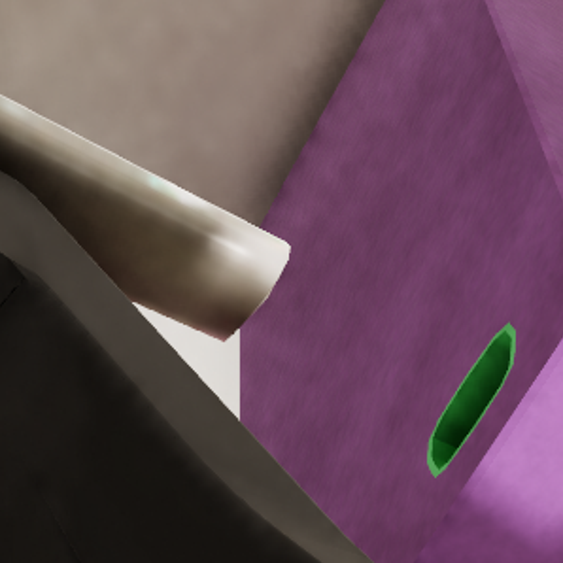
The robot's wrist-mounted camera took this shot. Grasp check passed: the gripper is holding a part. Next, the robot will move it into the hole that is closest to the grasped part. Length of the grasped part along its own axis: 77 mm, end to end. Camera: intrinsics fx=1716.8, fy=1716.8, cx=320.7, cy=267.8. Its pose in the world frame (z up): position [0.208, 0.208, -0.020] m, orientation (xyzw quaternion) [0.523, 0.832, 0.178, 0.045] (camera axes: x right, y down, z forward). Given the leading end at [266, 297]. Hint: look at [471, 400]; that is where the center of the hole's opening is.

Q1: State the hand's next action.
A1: Swing the part's tail end 10.9° farther from the camera, pivoting on its leading end. Shift the part 0.9 mm down in the image and 0.7 mm farther from the camera. Then push it straight in.

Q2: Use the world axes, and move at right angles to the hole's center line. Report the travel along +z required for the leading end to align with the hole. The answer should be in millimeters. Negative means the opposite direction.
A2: -0.4

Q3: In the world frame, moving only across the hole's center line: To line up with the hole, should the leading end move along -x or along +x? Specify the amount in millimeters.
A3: 1.1 mm +x

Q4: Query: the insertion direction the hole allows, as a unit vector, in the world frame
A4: [0.00, 1.00, 0.00]

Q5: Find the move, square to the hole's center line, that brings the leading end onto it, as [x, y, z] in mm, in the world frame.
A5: [1.1, 0.0, -0.4]

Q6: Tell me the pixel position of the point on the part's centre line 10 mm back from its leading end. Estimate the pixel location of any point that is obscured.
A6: [125, 234]

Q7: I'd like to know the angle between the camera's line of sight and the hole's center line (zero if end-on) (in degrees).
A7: 69.2

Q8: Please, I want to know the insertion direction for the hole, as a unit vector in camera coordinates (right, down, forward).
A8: [0.89, 0.39, 0.25]

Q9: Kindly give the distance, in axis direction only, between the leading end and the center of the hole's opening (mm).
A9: 15.3

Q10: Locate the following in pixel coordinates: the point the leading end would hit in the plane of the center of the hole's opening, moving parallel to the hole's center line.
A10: [480, 389]
